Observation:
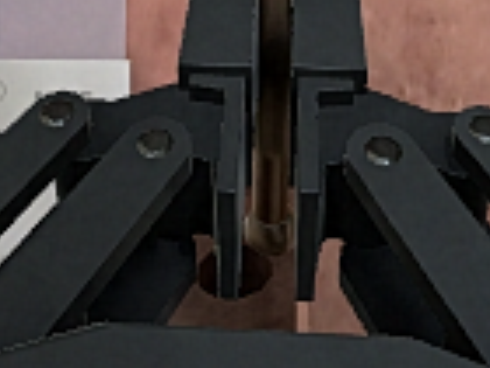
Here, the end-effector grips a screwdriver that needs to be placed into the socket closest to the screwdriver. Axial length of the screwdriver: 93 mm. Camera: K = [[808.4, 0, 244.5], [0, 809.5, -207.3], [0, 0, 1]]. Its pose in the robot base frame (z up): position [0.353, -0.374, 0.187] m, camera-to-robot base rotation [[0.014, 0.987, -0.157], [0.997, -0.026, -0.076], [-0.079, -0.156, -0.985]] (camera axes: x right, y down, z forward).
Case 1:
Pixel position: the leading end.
[271, 233]
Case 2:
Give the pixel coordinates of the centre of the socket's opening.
[234, 270]
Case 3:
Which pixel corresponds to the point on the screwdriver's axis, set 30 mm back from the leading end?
[273, 78]
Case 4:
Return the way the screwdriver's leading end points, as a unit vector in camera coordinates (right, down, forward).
[0.01, 0.90, 0.43]
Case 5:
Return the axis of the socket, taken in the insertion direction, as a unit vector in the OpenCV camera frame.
[0.07, 0.99, 0.12]
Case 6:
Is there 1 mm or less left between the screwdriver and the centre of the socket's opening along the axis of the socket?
No
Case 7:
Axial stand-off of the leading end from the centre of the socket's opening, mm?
5.7 mm
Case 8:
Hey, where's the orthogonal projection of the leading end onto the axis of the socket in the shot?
[231, 234]
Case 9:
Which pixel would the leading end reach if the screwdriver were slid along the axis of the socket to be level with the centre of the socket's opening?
[274, 270]
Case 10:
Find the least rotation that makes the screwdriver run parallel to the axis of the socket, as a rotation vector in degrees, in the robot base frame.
[2, -18, 4]
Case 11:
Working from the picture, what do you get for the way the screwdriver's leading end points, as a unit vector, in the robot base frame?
[0.83, -0.05, -0.56]
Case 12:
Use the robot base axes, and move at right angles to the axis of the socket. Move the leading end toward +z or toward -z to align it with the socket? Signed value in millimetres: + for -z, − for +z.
0.1
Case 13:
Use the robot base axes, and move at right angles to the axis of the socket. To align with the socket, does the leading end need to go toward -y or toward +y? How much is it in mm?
-y, 5.9 mm
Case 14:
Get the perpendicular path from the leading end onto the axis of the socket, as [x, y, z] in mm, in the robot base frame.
[0.2, -5.9, -0.1]
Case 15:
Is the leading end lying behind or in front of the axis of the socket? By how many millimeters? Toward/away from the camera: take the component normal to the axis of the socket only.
In front, 0.7 mm
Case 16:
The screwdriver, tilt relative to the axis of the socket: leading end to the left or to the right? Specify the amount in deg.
Left, 2°
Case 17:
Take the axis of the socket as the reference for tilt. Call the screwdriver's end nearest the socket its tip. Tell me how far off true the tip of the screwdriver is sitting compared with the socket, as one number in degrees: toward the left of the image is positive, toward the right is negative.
2°
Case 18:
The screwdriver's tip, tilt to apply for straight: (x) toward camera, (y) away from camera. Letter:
x
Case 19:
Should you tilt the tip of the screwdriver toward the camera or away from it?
toward
